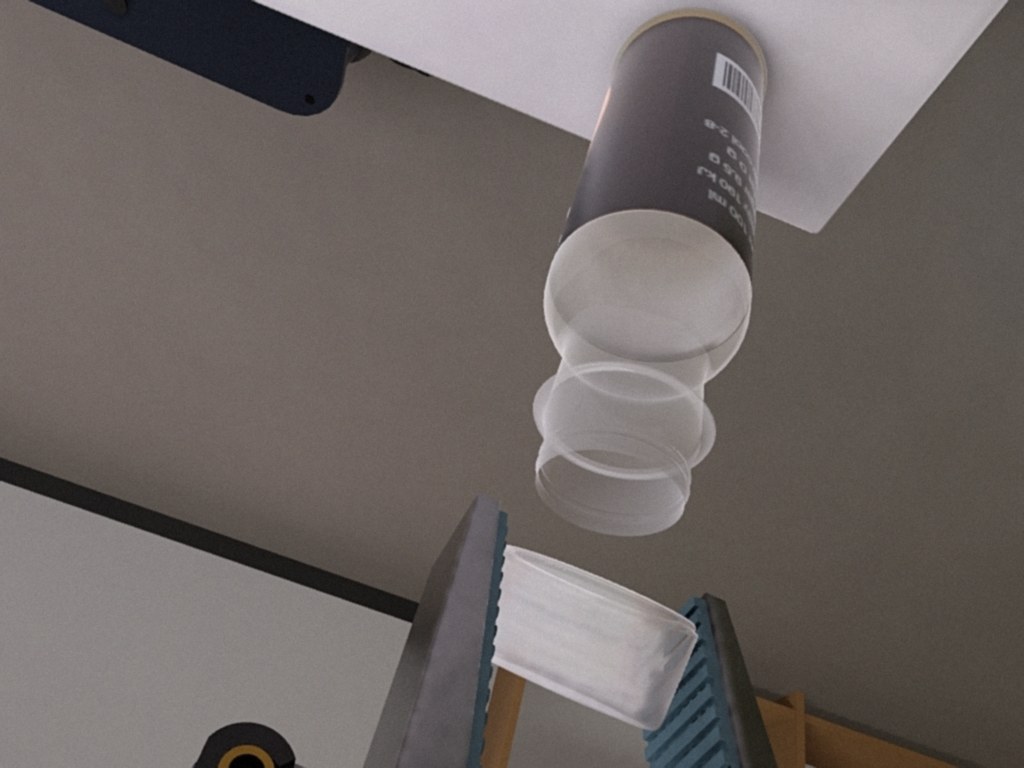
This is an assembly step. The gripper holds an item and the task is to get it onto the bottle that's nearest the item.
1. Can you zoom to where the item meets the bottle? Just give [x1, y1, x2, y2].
[450, 400, 800, 750]
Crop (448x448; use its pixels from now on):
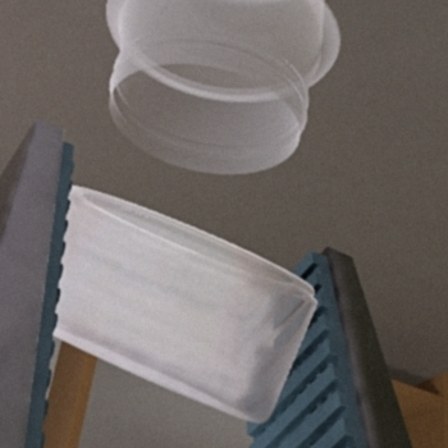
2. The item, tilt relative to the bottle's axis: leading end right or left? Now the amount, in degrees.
10 degrees right
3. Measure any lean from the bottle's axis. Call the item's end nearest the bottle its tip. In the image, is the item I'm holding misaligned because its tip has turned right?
Yes
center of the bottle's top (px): [205, 107]
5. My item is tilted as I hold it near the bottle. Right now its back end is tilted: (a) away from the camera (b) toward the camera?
a
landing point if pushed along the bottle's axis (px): [208, 108]
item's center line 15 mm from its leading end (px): [149, 334]
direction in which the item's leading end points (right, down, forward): [0.38, -0.88, 0.28]
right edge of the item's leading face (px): [319, 293]
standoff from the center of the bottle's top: 24.2 mm
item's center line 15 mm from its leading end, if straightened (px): [168, 332]
